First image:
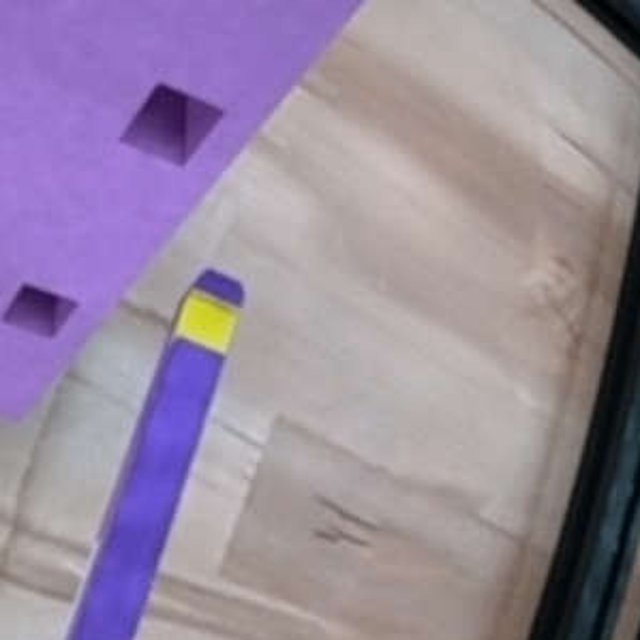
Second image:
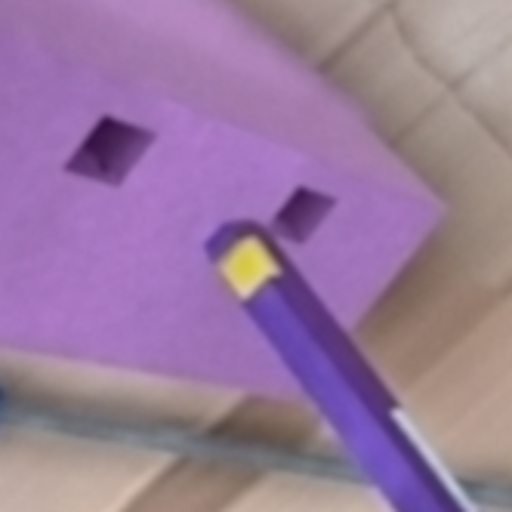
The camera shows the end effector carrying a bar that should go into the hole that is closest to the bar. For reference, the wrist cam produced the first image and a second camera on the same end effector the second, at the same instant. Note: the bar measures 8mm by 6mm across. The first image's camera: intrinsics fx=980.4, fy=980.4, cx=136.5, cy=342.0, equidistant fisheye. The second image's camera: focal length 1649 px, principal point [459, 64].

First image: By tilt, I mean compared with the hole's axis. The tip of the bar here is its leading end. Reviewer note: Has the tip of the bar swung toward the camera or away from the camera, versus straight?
The tip has swung 9° toward the camera.
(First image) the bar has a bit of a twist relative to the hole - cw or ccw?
ccw
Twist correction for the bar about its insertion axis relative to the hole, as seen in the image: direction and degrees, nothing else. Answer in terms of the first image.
clockwise 9°
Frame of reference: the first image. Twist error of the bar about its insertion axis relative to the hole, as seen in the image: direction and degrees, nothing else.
counterclockwise 9°
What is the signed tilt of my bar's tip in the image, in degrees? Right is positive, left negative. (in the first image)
15°
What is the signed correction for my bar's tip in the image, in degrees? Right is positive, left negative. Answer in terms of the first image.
-15°
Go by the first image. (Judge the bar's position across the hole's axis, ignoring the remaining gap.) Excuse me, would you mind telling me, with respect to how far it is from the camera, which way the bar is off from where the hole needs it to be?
Too far from the camera
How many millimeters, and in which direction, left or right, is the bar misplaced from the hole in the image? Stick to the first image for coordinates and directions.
6.4 mm, right
